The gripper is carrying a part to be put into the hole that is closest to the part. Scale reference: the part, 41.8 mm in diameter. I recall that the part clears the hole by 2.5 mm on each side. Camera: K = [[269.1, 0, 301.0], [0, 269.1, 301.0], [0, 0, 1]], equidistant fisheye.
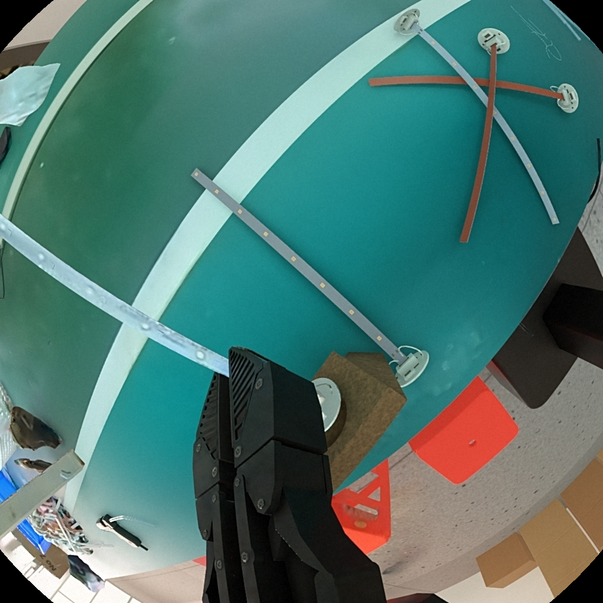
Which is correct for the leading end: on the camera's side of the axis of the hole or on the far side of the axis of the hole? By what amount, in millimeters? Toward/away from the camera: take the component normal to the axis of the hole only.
0 mm

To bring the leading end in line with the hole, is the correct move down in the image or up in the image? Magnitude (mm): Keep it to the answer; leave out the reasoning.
Down, 8 mm

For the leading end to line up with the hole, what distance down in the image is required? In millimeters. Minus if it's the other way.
8

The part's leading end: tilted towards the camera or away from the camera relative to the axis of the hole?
Away

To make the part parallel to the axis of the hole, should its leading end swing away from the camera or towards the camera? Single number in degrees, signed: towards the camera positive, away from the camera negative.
4

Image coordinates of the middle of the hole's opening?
[320, 421]

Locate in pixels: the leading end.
[317, 407]

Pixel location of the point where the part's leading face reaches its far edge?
[299, 398]

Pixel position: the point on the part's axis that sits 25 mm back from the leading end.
[290, 395]

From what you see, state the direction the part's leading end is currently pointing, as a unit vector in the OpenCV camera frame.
[0.71, 0.51, 0.48]

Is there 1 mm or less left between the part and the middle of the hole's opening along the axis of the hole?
No

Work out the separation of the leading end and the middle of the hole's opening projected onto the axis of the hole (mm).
8 mm

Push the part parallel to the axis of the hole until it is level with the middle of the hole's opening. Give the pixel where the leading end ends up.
[325, 411]
